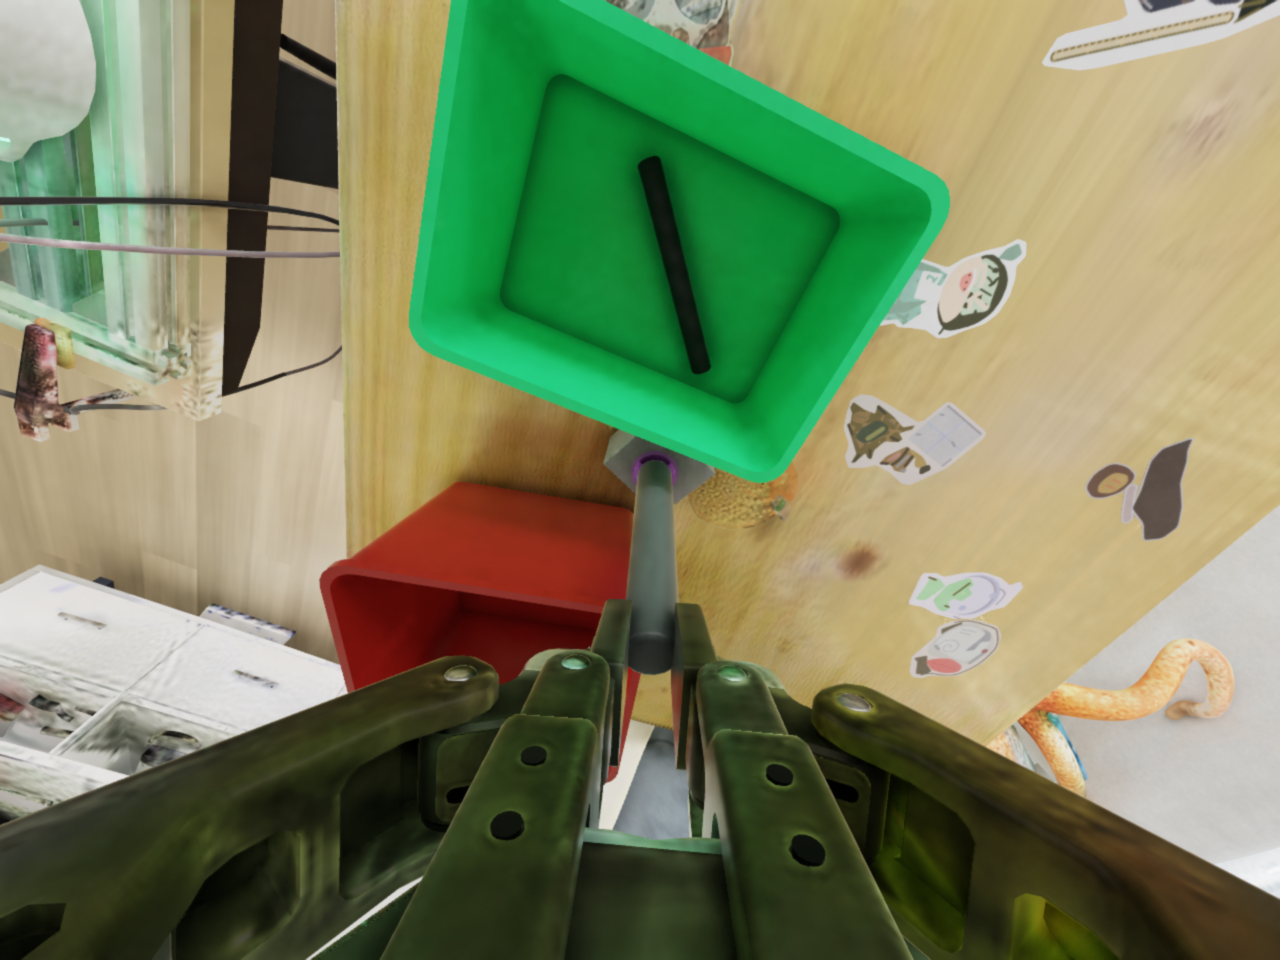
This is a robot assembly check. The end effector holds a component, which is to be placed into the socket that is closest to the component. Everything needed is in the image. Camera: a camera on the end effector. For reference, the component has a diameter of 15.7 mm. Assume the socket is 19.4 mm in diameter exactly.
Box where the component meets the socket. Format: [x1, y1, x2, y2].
[580, 410, 730, 560]
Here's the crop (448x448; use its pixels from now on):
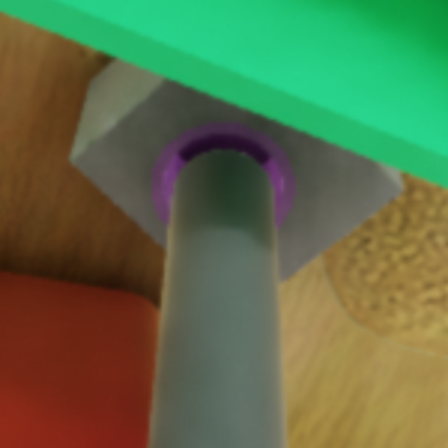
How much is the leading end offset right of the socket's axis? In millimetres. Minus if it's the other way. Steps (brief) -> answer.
Leading end at (223, 191), socket at (222, 188)
Gap along the axis ≈ 8.2 mm
Pushed straight in, it lands at (224, 167)
Its miss has a component of 0.7 px right
Scale that way ≈ 6.16 px/mm
Offset = 0.7 / 6.16 = 0.1 mm
Final answer: 0.1
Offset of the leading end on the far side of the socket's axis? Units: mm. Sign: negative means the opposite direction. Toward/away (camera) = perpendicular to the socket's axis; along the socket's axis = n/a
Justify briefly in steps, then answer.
Leading end at (223, 191), socket at (222, 188)
Gap along the axis ≈ 8.2 mm
Pushed straight in, it lands at (224, 167)
Its miss has a component of 20.9 px closer to the camera
Scale that way ≈ 5.47 px/mm
Offset = 20.9 / 5.47 = 3.8 mm
Final answer: -3.8
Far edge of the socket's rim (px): (220, 240)
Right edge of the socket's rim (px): (283, 190)
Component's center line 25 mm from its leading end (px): (221, 271)
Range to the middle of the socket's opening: 21.9 cm
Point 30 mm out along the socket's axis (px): (218, 286)
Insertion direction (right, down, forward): [0.05, -0.48, 0.87]
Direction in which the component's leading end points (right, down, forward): [0.04, -0.46, 0.89]
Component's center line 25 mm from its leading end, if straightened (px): (219, 275)
